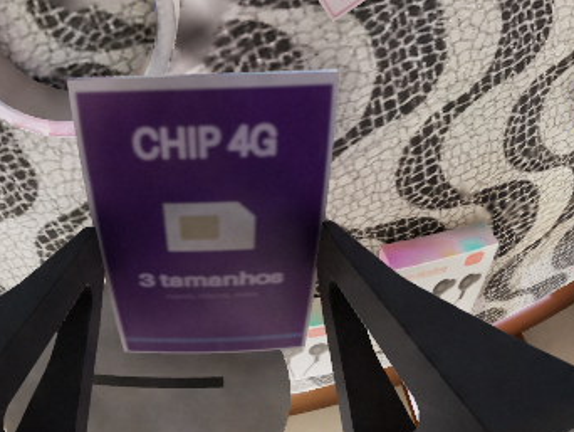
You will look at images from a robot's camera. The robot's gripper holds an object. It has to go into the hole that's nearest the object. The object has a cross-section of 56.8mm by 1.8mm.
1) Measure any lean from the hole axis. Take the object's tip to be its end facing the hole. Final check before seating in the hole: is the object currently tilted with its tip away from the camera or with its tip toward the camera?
It is tilted with its tip 4.1° toward the camera.
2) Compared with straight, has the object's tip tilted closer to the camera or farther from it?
Closer to the camera.
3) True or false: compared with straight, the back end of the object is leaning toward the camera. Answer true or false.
false
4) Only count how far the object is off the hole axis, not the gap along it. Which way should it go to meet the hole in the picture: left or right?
Left
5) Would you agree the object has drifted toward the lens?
Yes
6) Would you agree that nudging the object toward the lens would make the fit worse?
Yes
